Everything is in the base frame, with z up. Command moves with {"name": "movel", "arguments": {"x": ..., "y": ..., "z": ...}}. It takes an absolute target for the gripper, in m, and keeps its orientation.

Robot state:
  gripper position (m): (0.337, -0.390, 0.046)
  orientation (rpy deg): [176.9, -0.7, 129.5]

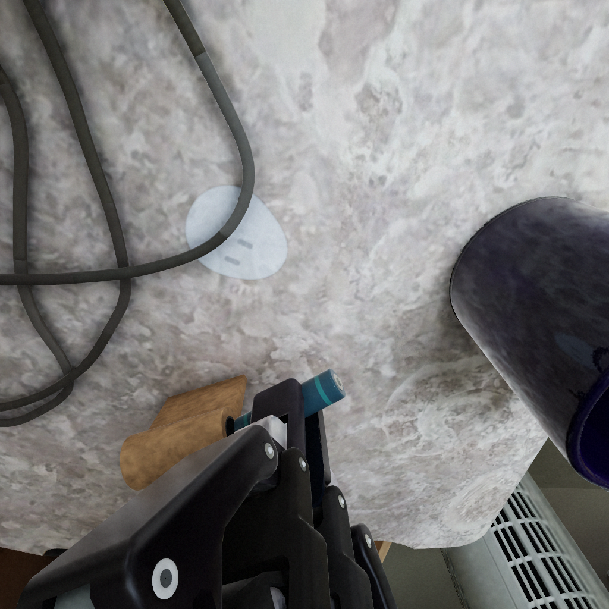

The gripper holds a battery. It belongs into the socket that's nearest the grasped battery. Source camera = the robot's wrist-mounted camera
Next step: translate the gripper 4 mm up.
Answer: {"name": "movel", "arguments": {"x": 0.337, "y": -0.390, "z": 0.050}}

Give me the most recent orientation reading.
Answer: [176.9, -0.7, 129.5]
